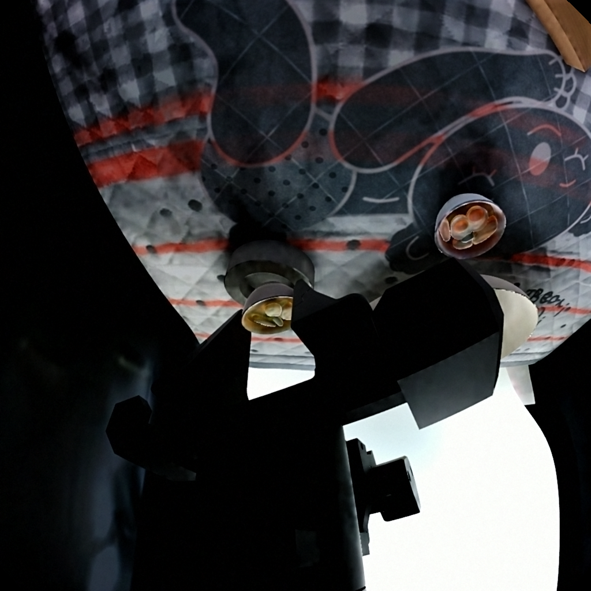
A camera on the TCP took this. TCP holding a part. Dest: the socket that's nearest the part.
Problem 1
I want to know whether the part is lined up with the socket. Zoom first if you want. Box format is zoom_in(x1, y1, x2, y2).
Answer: zoom_in(220, 230, 330, 340)
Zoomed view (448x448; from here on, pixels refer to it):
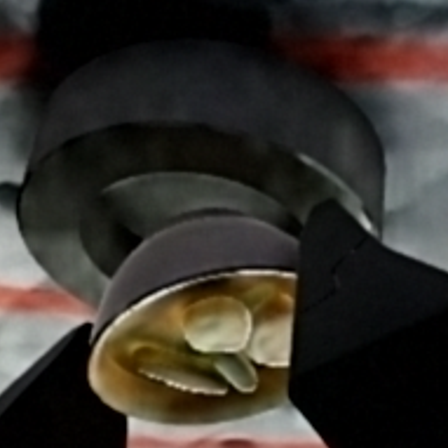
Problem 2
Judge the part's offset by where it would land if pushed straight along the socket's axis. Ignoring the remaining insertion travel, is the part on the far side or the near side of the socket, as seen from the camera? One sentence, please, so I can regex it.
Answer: It is on the near side.
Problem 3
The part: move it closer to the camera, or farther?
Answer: Farther
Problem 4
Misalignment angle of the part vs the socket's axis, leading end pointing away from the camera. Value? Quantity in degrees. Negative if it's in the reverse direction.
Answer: 5
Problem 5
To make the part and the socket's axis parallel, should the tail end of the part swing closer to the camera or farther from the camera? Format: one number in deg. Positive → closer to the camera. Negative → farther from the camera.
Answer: -5
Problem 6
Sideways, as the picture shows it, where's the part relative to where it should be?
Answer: Too far right
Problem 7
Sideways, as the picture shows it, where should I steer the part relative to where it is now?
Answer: Further left
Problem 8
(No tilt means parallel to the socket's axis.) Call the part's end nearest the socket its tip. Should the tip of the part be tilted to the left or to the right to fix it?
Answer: The tip should be tilted to the right.
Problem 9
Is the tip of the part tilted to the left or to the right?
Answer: The tip is tilted to the left.
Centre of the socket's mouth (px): (195, 248)
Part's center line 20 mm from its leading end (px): (224, 354)
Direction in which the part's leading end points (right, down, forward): [-0.22, -0.79, 0.58]
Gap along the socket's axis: 5 mm
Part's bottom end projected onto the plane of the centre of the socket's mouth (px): (205, 228)
